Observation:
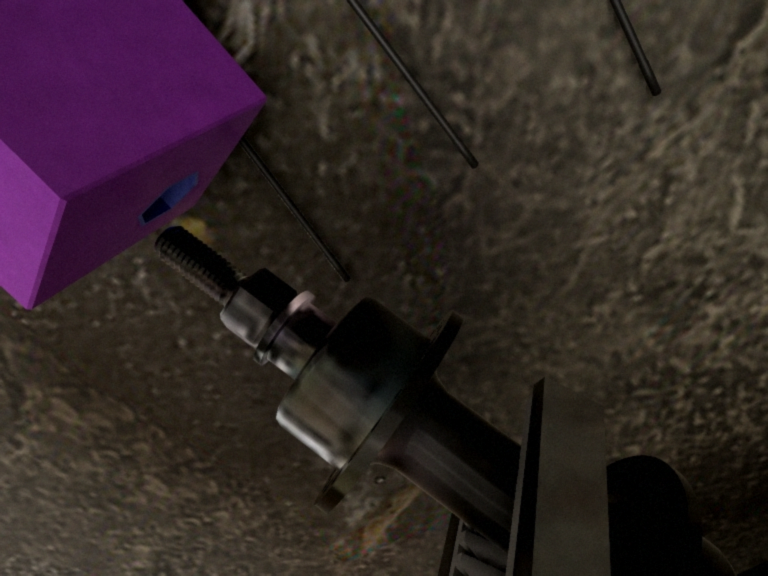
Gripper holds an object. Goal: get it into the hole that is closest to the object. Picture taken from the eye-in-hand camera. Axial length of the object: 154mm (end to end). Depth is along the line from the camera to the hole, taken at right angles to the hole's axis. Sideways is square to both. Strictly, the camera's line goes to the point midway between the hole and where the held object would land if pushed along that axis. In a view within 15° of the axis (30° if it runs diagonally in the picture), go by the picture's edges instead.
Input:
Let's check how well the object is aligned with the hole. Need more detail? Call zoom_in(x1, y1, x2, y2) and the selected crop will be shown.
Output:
zoom_in(0, 60, 360, 420)
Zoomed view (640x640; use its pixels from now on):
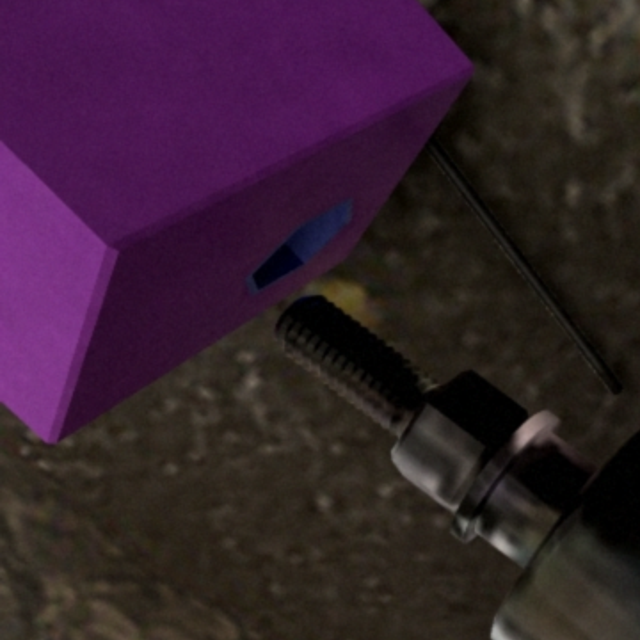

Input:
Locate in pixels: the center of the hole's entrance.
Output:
(301, 247)

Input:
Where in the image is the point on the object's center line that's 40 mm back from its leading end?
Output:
(587, 535)

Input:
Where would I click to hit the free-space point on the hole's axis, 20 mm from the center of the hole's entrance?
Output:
(424, 374)

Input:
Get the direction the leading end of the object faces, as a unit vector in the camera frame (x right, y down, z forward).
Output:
[-0.81, -0.58, 0.08]

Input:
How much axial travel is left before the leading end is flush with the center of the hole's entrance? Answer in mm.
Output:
6.6 mm

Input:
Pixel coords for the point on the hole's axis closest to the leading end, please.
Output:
(342, 290)

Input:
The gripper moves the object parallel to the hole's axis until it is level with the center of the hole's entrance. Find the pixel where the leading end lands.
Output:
(251, 272)

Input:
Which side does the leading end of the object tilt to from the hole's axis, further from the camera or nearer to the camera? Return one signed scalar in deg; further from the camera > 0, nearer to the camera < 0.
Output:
17

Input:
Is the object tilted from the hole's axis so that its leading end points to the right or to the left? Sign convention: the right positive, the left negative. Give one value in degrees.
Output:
-9

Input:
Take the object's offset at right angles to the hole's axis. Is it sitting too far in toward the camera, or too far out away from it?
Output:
Too far in toward the camera

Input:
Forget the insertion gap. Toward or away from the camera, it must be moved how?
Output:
Away from the camera
